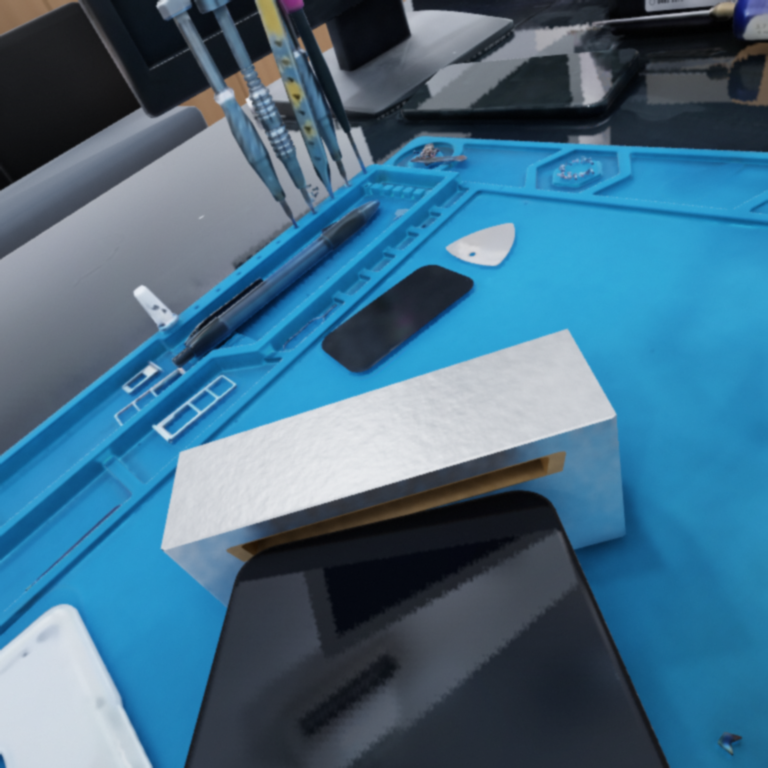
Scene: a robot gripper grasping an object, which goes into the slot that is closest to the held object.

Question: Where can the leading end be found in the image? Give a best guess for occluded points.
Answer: (393, 524)

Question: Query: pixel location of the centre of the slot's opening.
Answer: (392, 510)

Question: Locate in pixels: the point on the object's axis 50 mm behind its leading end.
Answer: (402, 725)

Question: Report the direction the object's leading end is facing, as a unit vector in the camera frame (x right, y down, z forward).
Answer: [-0.02, -0.46, 0.89]

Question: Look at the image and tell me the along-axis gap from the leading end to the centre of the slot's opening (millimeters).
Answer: 1.4 mm

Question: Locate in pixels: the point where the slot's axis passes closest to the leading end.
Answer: (393, 515)

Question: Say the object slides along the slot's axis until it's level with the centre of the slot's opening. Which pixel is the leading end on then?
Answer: (392, 519)

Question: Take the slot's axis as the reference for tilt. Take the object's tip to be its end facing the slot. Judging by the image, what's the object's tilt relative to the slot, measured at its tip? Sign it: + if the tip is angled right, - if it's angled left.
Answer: 3.6°

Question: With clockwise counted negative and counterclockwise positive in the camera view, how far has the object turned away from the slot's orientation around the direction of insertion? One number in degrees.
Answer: -3.8°

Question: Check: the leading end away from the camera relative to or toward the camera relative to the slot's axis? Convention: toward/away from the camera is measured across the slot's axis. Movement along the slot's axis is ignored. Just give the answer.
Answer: away

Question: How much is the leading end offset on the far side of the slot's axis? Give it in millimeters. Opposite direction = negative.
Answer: 3.7

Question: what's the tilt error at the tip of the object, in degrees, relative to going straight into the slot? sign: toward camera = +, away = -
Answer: -15.2°

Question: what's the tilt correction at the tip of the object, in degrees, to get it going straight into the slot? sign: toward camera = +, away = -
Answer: +15.2°
